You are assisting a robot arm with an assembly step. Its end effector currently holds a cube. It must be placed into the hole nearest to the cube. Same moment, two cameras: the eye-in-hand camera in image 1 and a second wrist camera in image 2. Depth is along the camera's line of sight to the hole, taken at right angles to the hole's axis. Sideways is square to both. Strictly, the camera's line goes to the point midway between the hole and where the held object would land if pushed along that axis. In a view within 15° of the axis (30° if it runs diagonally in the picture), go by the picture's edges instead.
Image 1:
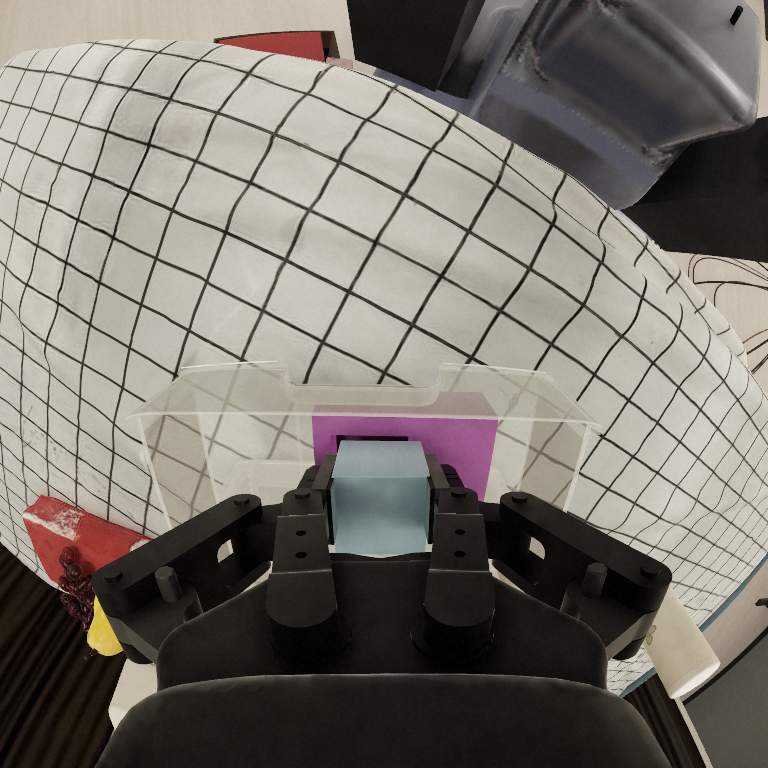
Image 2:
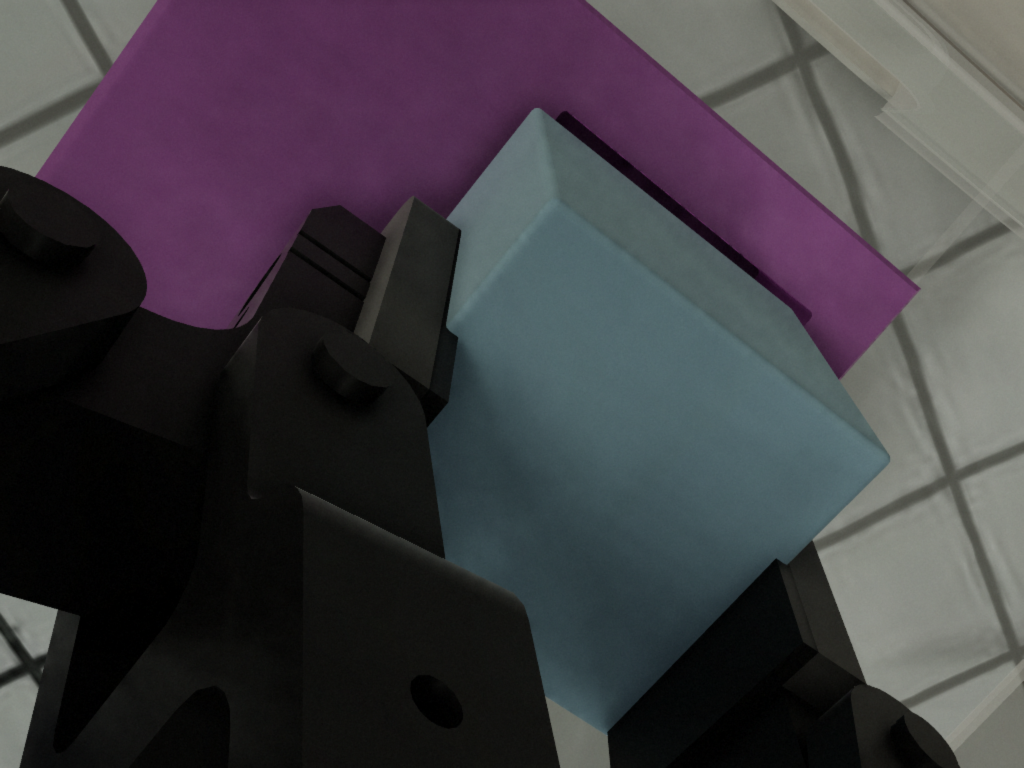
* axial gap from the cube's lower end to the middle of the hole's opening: 5 mm
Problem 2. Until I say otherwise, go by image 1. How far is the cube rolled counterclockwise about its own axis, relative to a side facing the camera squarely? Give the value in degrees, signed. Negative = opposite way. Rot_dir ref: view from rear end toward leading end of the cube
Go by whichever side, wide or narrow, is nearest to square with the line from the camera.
-1
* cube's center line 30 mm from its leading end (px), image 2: (581, 467)
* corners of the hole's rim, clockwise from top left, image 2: (564, 108), (814, 314), (606, 553), (354, 375)
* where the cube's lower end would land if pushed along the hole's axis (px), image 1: (380, 470)
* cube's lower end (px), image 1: (380, 476)
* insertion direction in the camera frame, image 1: [-0.01, -0.33, 0.94]
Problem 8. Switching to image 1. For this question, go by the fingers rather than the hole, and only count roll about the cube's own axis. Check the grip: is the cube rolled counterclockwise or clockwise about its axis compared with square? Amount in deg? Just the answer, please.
clockwise, 1 degree
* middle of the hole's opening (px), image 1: (371, 470)
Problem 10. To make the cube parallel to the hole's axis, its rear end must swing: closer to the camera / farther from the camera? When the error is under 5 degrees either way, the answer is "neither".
farther
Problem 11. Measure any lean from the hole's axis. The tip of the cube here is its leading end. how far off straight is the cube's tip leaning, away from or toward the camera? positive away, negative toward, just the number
+7°
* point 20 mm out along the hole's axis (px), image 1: (370, 496)
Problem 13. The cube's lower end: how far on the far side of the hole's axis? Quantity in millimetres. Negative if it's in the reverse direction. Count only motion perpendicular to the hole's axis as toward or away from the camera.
0
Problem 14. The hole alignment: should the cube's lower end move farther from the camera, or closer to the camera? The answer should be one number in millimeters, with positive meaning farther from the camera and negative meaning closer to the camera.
0
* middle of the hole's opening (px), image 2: (586, 344)
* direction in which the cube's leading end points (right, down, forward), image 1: [-0.01, -0.22, 0.97]
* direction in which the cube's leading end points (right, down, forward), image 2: [-0.02, -0.40, 0.92]
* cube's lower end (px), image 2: (561, 337)
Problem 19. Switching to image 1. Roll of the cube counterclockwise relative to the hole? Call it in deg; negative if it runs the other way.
1
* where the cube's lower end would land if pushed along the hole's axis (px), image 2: (555, 324)
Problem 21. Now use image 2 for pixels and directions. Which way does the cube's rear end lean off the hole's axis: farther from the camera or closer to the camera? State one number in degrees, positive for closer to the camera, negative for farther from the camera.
-3
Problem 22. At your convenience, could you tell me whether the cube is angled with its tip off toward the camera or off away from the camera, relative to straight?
Toward
